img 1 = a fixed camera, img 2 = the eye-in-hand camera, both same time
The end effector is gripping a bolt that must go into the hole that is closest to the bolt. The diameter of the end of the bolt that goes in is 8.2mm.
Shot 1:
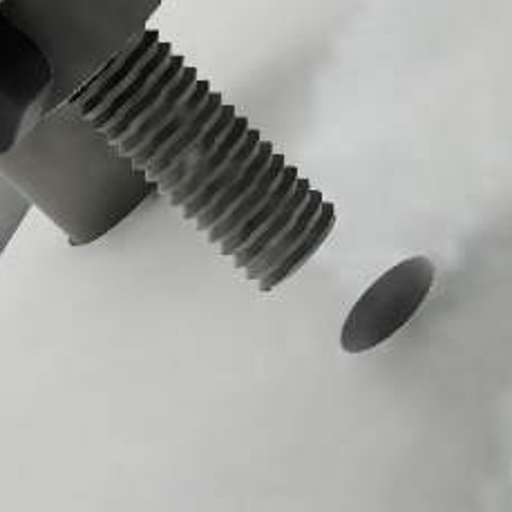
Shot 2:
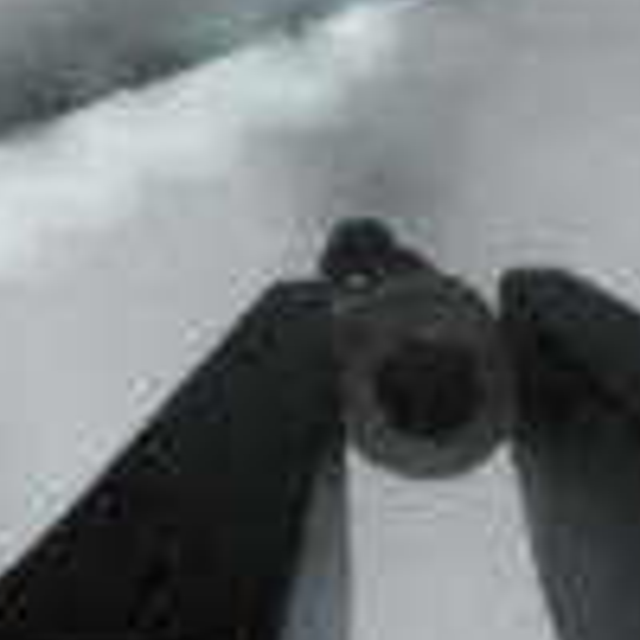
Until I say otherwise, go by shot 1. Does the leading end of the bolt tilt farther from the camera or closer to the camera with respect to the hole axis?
Closer

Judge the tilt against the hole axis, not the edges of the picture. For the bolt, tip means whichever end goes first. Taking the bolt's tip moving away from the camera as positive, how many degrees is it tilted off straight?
-8°

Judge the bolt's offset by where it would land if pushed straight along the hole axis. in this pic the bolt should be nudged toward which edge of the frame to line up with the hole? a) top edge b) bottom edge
a

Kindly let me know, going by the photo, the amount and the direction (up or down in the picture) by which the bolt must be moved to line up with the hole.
Up, 1.7 mm
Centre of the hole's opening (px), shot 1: (386, 302)
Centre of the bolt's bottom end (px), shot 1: (300, 251)
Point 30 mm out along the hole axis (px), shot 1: (100, 22)
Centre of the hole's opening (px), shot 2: (370, 265)
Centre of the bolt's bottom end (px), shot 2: (393, 295)
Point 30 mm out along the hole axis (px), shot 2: (424, 295)
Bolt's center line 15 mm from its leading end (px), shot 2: (409, 338)
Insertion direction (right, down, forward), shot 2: [-0.03, 0.09, 1.00]
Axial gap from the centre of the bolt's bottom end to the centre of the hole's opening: 7.2 mm
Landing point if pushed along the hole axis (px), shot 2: (381, 288)
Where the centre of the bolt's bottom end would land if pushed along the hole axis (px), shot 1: (365, 314)

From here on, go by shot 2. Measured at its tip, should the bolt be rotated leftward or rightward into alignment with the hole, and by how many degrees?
Leftward, 3°
